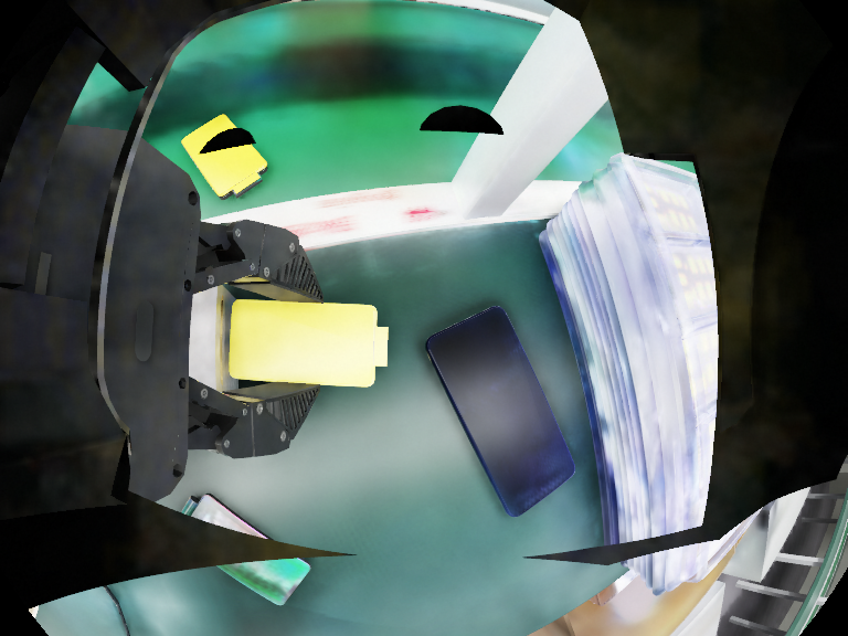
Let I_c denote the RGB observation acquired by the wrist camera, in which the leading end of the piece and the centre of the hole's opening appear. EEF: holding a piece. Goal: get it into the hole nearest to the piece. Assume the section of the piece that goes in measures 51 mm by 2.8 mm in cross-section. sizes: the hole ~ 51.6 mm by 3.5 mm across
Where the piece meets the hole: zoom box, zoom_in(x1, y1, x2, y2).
zoom_in(140, 210, 380, 450)
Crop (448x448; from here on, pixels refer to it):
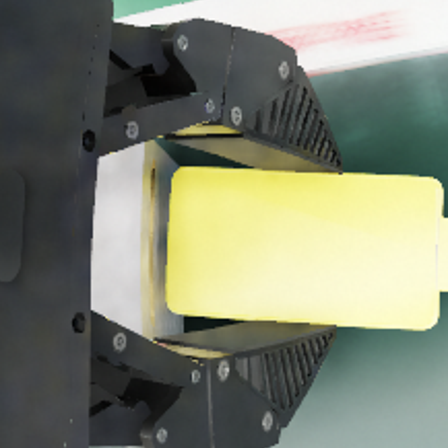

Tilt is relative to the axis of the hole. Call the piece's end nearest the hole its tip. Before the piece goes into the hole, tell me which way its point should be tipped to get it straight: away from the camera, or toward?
Toward

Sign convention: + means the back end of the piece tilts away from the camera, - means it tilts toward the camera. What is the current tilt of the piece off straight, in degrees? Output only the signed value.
-5.8
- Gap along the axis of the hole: 5.0 mm
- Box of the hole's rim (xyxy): [150, 166, 155, 317]
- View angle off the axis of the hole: 70.2°
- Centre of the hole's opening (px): [151, 240]

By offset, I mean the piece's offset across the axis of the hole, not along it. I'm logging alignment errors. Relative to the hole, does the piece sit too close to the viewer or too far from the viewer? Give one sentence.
It sits too far from the viewer.

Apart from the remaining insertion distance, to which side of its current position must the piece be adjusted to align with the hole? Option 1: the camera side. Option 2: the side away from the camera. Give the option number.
1

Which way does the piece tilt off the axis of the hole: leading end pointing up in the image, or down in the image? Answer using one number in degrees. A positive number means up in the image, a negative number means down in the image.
5.6

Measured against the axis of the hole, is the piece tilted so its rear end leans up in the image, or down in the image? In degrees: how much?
5.6° down
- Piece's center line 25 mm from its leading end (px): [233, 243]
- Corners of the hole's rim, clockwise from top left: [151, 166], [155, 169], [153, 317], [150, 316]
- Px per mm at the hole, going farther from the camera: 0.9
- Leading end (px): [167, 239]
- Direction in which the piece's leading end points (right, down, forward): [-0.99, -0.05, -0.15]

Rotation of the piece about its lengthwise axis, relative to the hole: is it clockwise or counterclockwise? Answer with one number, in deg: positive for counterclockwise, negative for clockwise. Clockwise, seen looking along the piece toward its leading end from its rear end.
8.5
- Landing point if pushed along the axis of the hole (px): [154, 239]
